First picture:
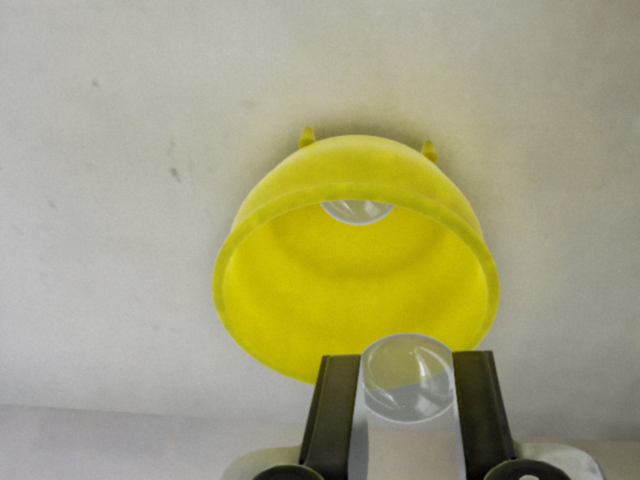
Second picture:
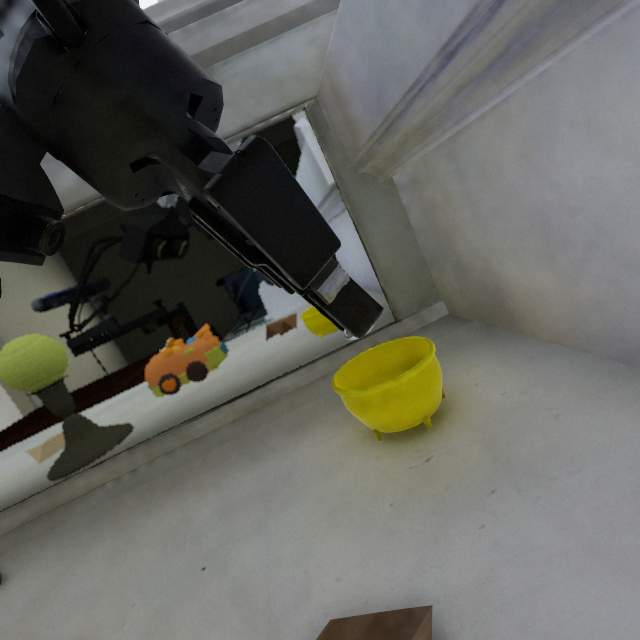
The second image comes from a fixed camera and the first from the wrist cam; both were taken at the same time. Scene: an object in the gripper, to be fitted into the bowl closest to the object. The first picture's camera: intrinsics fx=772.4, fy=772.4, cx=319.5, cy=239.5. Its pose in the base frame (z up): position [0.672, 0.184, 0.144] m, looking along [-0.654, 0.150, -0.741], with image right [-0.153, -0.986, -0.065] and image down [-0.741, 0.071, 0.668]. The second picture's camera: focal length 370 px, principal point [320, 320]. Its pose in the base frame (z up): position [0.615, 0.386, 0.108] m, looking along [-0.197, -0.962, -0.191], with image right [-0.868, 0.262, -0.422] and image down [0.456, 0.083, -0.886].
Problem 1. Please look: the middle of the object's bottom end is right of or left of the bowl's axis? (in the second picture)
left

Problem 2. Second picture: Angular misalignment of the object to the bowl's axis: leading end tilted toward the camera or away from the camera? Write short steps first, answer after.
If it were straight, the object would be seen about 74° from end-on
It's seen about 73° from end-on
Its rear end leans 74 - 73 = 1° toward the camera, so its leading end points away from the camera
So: away

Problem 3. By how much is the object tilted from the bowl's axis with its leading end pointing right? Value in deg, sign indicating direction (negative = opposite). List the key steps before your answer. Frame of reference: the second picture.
Leading end at [362, 332]
10 mm back along its center line: [353, 318]
If it were straight, that would be at [355, 317]
The difference has a component of 2.4 px left
At about 1.79 px/mm, that's 2.4 / 1.79 = 1.3 mm
Its rear end leans asin(1.3 / 10) = 7° that way, so its leading end points right
So: 7

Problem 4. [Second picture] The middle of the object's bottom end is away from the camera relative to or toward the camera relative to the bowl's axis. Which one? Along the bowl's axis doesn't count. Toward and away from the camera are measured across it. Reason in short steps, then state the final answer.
The second picture: leading end at [362, 332], bowl at [380, 361]
The first picture: leading end at [407, 366], bowl at [353, 304]
Let g be the gap along the axis, d the offset away from the second picture's camera, and s the offset to the right in the second picture
s ≈ -2.5 mm
In the second picture it looks 18.9 mm out along the axis: 0.94 g + 0.35 d = 18.9
In the first picture it looks 10.6 mm across the axis (right is positive): 0.99 d - 0.14 s = 10.6
Solving: g = 16.3 mm, d = 10.4 mm
So: away
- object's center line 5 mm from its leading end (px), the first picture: [407, 385]
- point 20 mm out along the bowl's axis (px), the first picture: [349, 382]
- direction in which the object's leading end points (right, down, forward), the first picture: [0.08, -0.56, 0.83]
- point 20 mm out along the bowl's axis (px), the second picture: [365, 329]
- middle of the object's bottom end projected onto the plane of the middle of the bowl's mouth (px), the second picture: [373, 357]
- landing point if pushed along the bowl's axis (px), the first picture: [405, 303]

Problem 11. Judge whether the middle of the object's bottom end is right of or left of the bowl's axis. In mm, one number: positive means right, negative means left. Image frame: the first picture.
10.7

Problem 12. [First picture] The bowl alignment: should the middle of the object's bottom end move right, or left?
left
